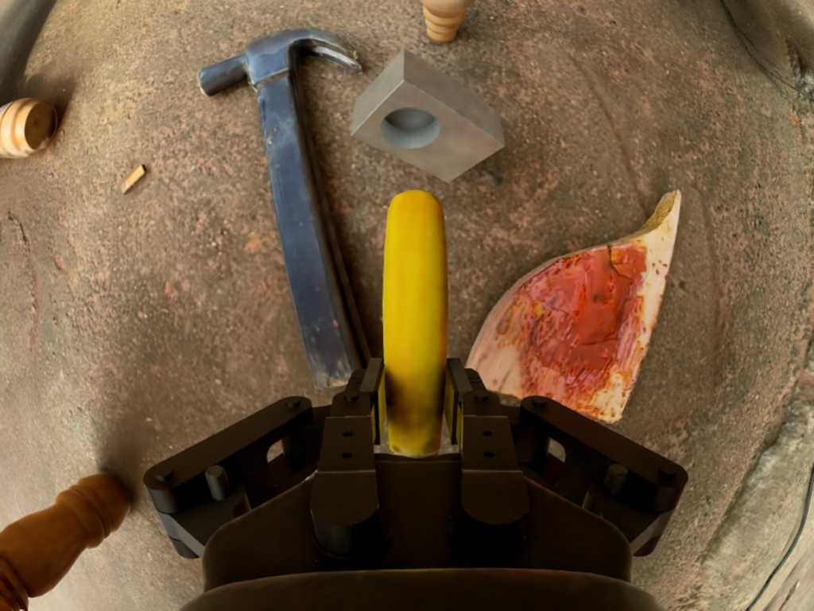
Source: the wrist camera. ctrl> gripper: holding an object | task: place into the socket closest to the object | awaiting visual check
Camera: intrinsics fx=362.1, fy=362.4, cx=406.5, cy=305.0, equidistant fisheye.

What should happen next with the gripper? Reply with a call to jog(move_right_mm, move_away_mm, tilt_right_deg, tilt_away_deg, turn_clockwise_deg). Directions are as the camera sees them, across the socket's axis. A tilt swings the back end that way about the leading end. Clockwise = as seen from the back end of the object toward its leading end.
jog(-2.4, -11.0, 0, -10, 0)

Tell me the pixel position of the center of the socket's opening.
(410, 129)

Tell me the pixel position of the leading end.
(415, 195)

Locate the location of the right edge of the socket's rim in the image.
(440, 129)

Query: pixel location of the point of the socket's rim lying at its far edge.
(410, 148)

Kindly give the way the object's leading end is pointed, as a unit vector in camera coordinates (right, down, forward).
[0.01, -0.99, 0.14]

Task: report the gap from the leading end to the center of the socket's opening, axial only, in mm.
32.6 mm

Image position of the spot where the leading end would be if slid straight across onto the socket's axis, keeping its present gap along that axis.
(410, 181)

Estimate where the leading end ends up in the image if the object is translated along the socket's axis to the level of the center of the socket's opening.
(415, 144)
